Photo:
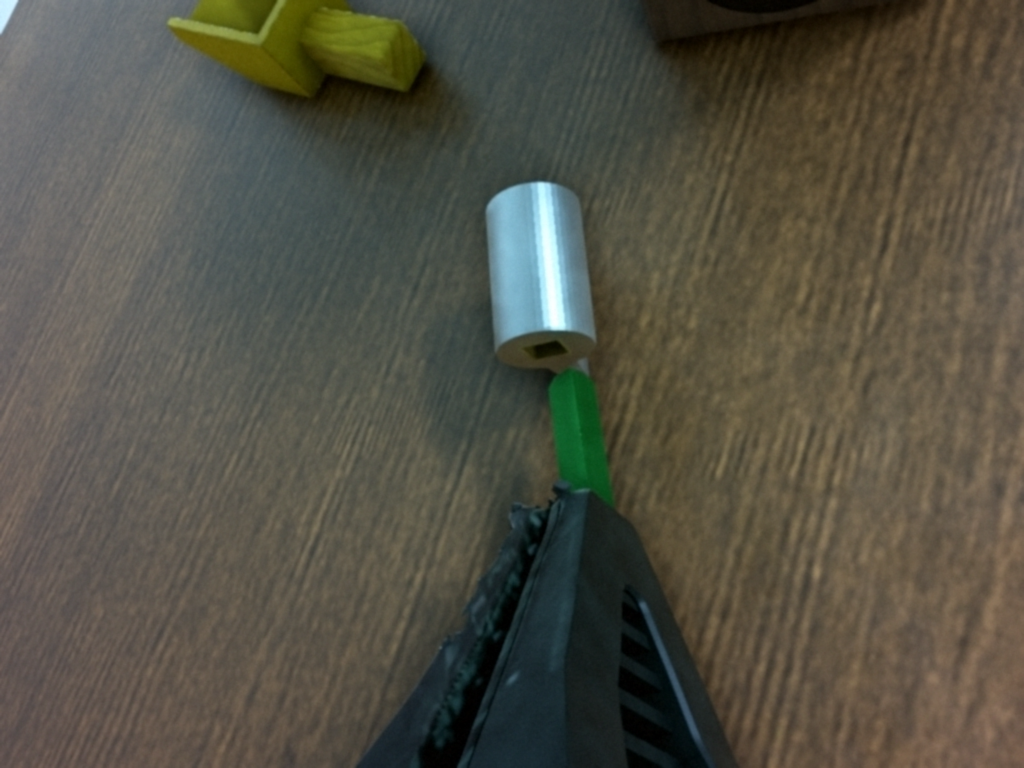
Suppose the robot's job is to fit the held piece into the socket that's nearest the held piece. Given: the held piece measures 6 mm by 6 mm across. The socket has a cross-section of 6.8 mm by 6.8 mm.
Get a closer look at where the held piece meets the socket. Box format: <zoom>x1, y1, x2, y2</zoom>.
<zoom>450, 280, 690, 520</zoom>
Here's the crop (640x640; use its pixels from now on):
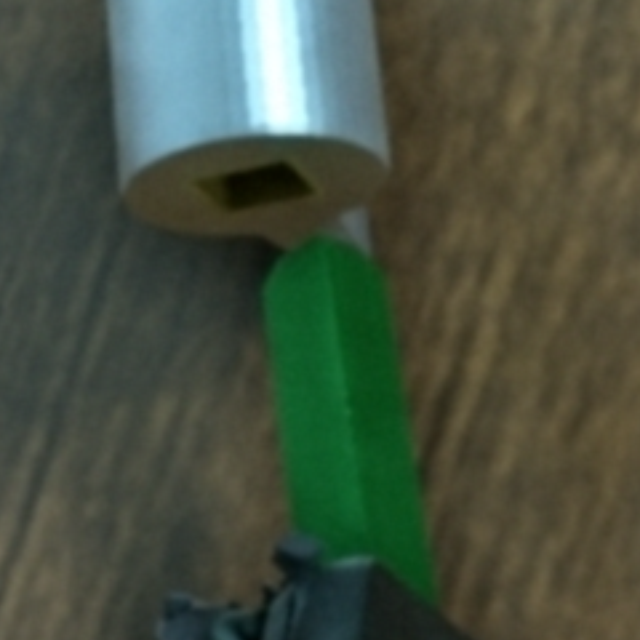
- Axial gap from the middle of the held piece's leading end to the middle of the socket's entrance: 5.0 mm
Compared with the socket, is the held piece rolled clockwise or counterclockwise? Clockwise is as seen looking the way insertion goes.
Counterclockwise
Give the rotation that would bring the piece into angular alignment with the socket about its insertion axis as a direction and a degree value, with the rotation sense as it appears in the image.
clockwise 28 deg
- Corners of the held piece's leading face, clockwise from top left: [264, 257], [316, 222], [373, 243], [321, 277]
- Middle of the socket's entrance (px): [255, 187]
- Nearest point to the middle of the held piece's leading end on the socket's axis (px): [261, 257]
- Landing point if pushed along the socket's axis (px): [311, 180]
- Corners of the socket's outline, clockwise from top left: [190, 181], [286, 159], [319, 193], [226, 213]
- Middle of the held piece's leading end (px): [319, 250]
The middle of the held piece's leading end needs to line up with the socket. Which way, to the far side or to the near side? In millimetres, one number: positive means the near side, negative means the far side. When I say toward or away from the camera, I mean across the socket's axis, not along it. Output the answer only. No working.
-0.2
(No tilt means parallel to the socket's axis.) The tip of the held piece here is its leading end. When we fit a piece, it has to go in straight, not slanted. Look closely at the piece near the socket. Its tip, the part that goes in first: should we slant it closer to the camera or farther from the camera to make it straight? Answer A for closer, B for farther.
A
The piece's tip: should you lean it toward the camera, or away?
toward
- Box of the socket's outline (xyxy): [190, 159, 319, 213]
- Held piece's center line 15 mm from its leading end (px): [348, 455]
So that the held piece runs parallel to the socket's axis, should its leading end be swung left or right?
Right
